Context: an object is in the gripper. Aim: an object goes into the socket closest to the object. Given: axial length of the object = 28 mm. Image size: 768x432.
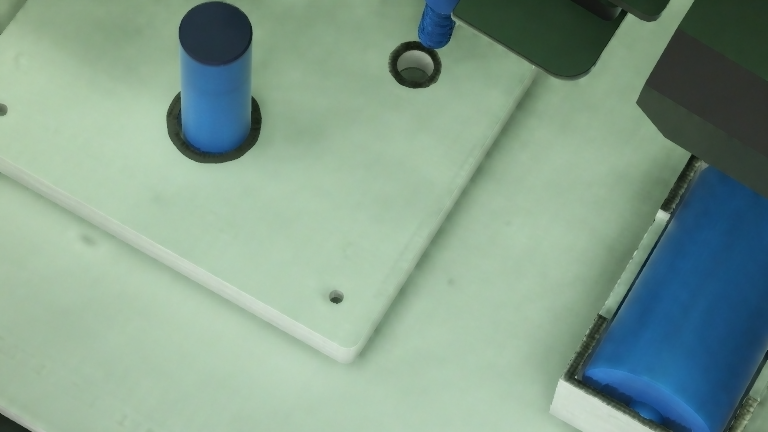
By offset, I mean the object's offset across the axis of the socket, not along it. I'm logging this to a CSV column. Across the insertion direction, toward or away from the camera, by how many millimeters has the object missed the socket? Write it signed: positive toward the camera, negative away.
-4
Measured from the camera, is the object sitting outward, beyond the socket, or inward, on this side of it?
Outward
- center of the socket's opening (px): x=415, y=64
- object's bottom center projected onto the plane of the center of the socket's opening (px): x=431, y=50
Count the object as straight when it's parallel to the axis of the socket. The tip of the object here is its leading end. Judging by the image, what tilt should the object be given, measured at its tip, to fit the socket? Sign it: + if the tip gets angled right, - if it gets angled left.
4°
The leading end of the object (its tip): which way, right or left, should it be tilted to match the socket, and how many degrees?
Right, 4°
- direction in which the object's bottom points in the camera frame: [-0.14, 0.42, 0.90]
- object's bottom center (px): x=434, y=34
